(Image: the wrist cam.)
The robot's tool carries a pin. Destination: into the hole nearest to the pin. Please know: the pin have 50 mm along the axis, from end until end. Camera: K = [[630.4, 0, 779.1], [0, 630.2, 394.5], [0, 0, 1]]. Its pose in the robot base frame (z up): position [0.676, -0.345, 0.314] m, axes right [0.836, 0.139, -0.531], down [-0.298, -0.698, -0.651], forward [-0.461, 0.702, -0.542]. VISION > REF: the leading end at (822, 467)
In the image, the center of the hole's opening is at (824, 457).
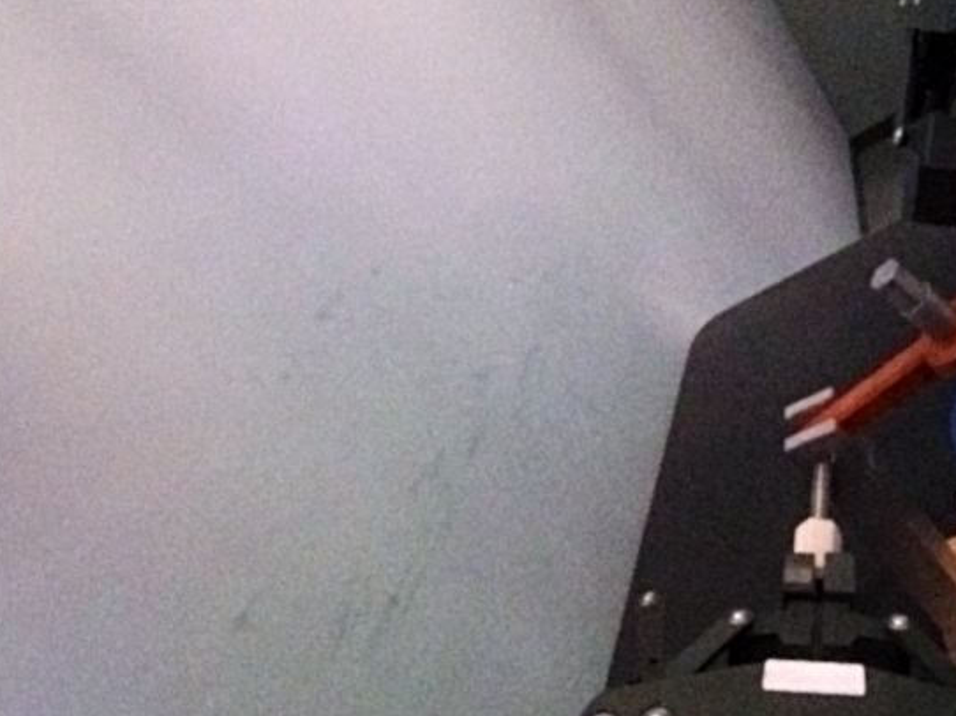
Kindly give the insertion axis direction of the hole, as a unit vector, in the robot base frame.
[-0.14, 0.99, 0.00]

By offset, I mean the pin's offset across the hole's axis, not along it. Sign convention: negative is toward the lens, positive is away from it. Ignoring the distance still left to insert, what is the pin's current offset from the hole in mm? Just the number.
3.7

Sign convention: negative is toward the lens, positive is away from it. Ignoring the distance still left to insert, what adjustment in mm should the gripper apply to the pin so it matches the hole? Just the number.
-3.7

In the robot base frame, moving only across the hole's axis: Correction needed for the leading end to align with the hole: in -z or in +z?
+z

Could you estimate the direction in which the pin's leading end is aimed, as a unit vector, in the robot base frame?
[-0.09, 0.99, -0.07]

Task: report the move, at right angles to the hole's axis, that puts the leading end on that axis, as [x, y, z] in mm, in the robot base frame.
[2.2, 0.3, 3.0]

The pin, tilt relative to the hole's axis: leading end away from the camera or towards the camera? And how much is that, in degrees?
away, 2°

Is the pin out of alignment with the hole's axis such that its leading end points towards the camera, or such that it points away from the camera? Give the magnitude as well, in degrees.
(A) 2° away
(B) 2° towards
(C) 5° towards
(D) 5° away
A

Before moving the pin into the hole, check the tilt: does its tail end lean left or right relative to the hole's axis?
left

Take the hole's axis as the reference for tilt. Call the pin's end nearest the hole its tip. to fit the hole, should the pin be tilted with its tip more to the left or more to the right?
left
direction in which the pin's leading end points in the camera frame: [0.10, -0.62, 0.78]
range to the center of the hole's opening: 22.0 cm
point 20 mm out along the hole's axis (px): (826, 502)
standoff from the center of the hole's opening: 1.3 mm
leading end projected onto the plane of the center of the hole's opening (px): (822, 464)
